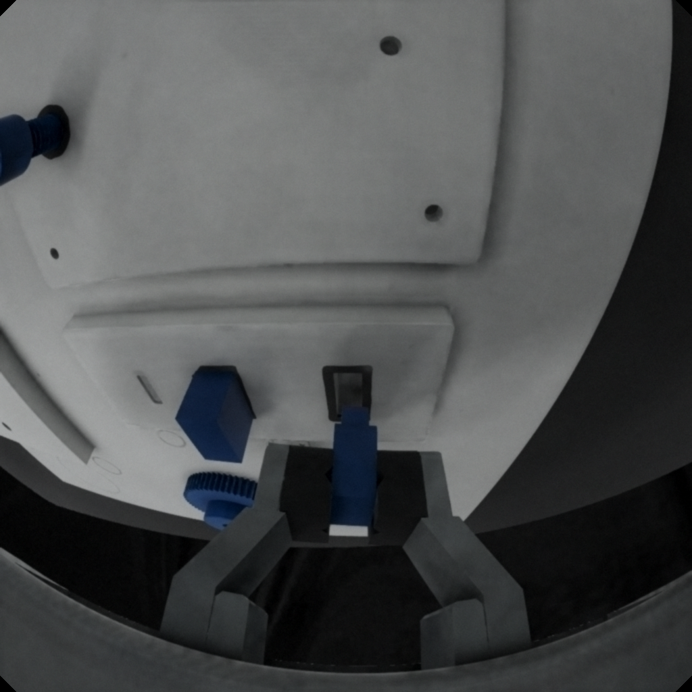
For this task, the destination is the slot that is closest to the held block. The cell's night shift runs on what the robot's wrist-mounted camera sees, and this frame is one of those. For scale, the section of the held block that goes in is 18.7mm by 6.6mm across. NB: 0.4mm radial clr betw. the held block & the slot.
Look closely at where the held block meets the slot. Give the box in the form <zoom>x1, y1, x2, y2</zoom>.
<zoom>200, 300, 480, 580</zoom>
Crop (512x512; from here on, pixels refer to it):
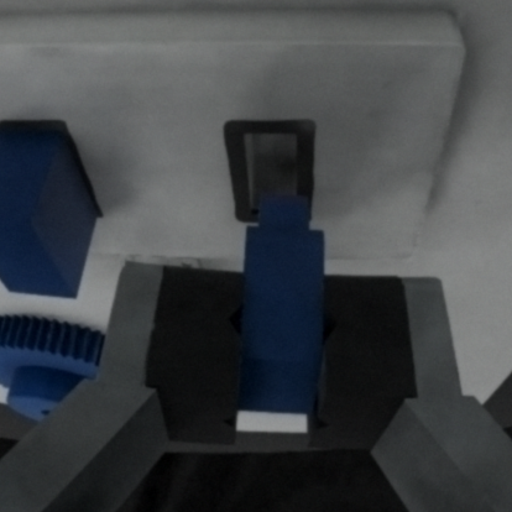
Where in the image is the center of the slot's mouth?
(271, 177)
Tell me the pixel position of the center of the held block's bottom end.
(278, 247)
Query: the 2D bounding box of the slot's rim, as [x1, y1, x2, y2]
[242, 133, 297, 214]
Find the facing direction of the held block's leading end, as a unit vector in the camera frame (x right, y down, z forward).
[0.02, -0.38, 0.92]
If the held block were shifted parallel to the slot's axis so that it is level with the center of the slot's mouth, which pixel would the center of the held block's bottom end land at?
(280, 198)
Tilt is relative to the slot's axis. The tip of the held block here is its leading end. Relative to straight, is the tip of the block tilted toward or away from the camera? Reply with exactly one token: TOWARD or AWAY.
AWAY
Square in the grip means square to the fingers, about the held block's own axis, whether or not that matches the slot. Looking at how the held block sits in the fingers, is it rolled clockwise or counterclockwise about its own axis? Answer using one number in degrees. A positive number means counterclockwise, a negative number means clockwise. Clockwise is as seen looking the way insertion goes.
0
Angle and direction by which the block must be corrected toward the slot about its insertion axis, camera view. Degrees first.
5° counterclockwise
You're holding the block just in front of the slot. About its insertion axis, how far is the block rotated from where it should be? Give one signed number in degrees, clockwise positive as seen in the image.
+5°
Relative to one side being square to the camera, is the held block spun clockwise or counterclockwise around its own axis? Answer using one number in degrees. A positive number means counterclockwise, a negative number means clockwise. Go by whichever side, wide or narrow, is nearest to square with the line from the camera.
-4
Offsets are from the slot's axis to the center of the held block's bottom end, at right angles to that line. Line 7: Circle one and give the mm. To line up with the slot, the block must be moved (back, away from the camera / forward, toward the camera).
Forward, toward the camera, 5.3 mm
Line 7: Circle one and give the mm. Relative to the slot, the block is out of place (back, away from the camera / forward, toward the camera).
Back, away from the camera, 5.3 mm
